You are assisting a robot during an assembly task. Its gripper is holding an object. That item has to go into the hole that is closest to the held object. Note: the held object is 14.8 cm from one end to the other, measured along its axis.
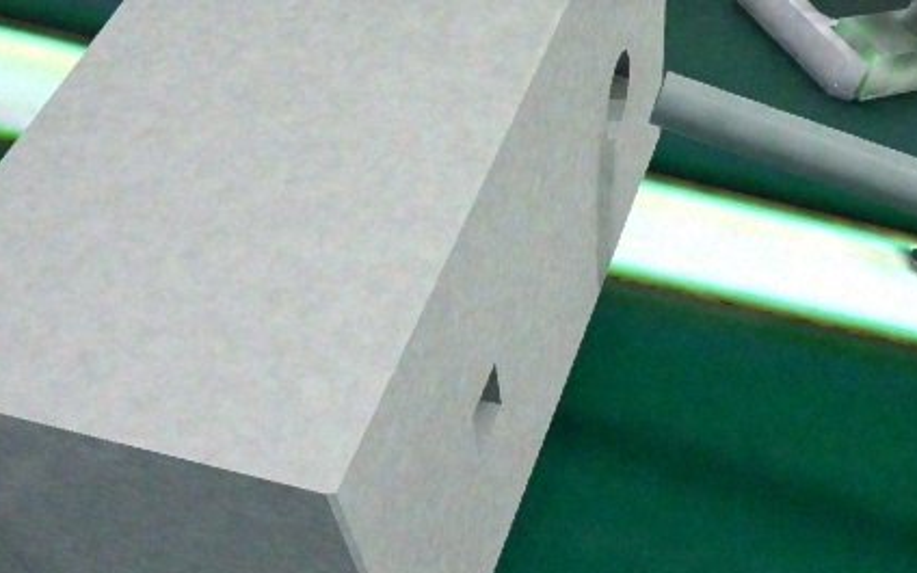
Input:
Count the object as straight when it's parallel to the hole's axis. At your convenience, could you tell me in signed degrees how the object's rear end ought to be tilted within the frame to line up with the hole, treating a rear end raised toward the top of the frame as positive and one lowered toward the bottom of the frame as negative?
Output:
+11°
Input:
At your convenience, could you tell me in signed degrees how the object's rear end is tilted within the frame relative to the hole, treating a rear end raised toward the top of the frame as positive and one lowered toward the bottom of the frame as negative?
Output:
-11°
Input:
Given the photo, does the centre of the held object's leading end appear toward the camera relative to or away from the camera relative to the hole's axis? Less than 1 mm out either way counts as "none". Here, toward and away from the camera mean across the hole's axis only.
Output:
Toward
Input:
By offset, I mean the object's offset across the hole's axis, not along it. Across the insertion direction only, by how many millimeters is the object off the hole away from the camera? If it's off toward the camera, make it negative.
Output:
-6.5 mm
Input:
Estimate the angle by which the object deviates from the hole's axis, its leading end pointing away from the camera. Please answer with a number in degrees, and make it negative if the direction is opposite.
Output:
-14
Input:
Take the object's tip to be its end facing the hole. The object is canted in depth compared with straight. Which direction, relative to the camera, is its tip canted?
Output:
Toward the camera
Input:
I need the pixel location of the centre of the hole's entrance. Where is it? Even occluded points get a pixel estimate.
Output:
x=618, y=95
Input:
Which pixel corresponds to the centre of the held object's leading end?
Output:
x=657, y=97
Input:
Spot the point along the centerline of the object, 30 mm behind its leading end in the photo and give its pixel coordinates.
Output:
x=866, y=169
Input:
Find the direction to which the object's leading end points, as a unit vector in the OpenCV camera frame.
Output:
[-0.95, -0.32, -0.03]
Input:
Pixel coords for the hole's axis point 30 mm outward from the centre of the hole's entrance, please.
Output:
x=833, y=124
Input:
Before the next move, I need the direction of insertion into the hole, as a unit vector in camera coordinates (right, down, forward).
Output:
[-0.94, -0.23, 0.26]
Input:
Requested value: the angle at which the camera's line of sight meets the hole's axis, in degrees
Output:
78°
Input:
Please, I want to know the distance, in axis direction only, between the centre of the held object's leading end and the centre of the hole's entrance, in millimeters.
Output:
6.9 mm
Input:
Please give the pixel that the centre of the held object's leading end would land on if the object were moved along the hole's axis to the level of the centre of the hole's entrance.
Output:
x=608, y=90
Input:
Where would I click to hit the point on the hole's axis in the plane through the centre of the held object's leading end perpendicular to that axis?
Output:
x=665, y=101
